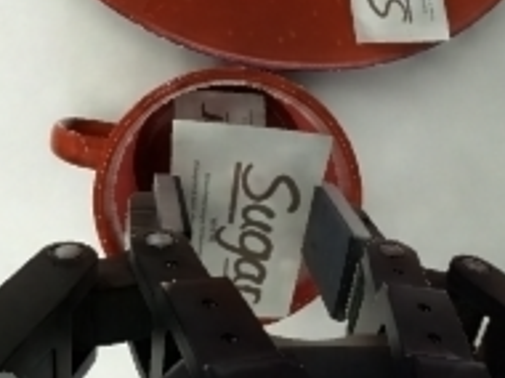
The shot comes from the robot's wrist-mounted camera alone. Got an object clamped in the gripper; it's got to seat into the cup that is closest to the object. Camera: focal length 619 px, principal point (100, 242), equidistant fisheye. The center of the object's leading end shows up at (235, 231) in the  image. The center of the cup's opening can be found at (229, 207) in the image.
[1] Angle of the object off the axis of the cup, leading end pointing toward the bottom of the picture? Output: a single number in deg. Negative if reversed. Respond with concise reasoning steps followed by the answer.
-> Leading end at (235, 231)
10 mm back along its center line: (237, 251)
If it were straight, that would be at (237, 242)
The difference has a component of 9.5 px toward the bottom of the picture
At about 3.63 px/mm, that's 9.5 / 3.63 = 2.6 mm
Its back end leans asin(2.6 / 10) = 15° that way, so its leading end points toward the top of the picture
Answer: -15
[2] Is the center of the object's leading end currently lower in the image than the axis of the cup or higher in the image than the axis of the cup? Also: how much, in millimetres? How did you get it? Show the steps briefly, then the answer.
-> Leading end at (235, 231), cup at (229, 207)
Gap along the axis ≈ 32.9 mm
Pushed straight in, it lands at (230, 201)
Its miss has a component of 5.5 px toward the top of the picture
Scale that way ≈ 2.96 px/mm
Offset = 5.5 / 2.96 = 1.9 mm
Answer: higher, 1.9 mm
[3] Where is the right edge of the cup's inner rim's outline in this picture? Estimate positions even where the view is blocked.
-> (353, 213)
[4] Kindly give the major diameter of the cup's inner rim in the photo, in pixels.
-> 250 px
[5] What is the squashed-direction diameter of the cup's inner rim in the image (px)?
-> 243 px
